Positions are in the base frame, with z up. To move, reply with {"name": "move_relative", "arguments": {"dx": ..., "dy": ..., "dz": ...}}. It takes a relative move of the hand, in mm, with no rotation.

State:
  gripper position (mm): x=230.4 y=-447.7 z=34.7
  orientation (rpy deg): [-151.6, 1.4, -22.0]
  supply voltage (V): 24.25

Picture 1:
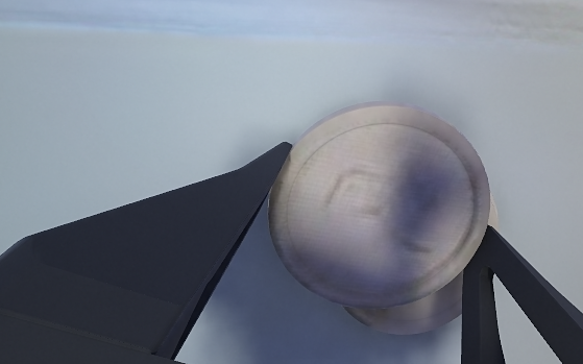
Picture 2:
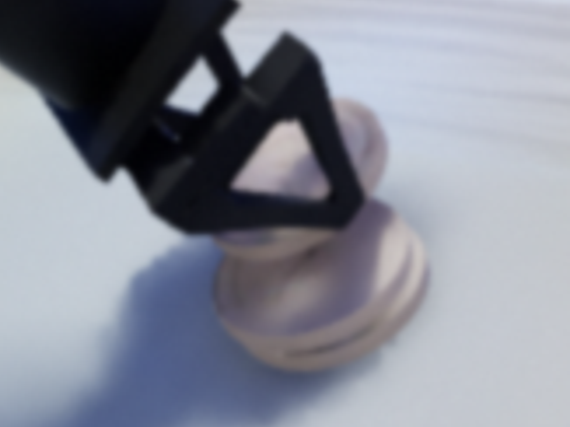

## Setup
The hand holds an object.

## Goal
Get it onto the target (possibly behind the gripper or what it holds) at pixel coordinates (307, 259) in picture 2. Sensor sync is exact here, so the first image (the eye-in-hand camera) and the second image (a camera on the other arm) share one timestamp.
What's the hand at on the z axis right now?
34.7
